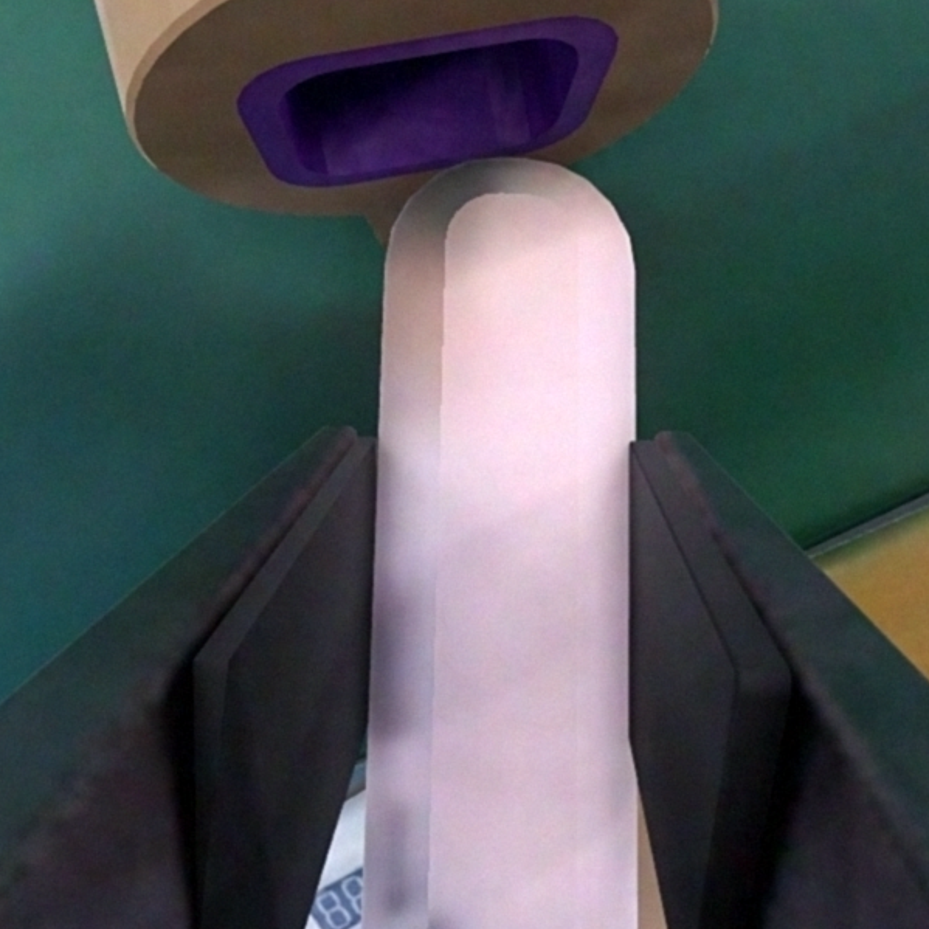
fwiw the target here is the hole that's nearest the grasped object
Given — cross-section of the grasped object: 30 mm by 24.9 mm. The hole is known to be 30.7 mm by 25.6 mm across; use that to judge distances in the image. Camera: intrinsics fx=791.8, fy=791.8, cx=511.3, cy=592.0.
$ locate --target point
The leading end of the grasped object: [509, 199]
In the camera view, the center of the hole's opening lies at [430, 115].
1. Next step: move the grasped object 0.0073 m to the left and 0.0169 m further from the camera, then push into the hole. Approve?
No. That move goes the wrong way. Tilt the grasped object's back end 11.2° to the right and 17.4° further from the camera, pivoting on its leading end. Shift the grasped object 0.0073 m to the left and 0.0169 m nearer to the camera. Then slide it straight in.
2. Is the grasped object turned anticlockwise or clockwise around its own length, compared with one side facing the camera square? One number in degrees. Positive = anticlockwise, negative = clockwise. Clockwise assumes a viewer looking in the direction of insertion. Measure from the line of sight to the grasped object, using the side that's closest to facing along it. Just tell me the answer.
-1.8
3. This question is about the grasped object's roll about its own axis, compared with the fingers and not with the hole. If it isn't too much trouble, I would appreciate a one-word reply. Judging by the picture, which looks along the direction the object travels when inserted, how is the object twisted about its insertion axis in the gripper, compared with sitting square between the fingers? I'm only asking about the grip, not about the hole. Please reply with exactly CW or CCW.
CW
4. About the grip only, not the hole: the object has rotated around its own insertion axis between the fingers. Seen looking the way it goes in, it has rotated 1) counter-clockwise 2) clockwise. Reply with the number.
2
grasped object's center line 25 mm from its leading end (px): [506, 383]
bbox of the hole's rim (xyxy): [279, 38, 578, 174]
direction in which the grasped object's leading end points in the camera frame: [0.02, -0.99, 0.12]
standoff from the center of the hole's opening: 0.0050 m
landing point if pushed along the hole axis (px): [502, 158]
